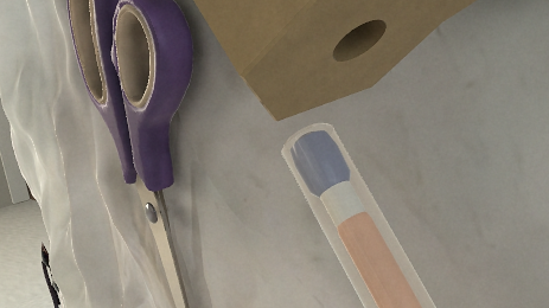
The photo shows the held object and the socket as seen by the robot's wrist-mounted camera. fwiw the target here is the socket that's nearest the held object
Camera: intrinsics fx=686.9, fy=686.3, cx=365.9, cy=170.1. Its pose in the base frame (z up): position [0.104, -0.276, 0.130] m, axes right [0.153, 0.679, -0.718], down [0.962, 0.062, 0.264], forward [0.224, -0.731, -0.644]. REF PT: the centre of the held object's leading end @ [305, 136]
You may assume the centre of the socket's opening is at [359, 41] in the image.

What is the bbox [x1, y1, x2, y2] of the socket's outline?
[332, 19, 386, 61]

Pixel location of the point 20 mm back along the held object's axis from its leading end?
[378, 267]

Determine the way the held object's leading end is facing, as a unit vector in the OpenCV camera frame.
[-0.48, -0.84, 0.26]

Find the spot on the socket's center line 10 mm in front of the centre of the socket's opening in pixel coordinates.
[393, 90]

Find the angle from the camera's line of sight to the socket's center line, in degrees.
66°

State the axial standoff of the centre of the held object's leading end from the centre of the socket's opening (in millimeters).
13.3 mm

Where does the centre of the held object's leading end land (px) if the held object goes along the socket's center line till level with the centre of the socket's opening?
[257, 59]

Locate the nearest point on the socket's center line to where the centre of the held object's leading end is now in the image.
[405, 108]

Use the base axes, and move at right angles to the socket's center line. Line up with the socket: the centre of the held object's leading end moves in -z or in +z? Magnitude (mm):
-z, 19.9 mm

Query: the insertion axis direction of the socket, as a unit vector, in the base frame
[-0.81, -0.59, 0.00]

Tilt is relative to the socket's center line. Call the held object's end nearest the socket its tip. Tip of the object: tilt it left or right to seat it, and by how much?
Left by 3°

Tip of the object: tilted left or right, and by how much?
Right by 3°

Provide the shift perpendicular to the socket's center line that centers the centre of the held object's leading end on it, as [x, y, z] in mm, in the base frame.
[0.3, -0.4, -19.9]

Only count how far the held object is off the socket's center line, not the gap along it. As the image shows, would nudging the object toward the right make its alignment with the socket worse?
No

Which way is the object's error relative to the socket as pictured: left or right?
Left

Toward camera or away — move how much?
14.0 mm away from the camera.

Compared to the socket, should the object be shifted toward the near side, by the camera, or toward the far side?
Toward the far side, 14.0 mm.

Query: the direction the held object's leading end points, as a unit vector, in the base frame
[-0.82, -0.57, -0.04]

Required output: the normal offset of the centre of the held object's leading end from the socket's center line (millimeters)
19.9 mm
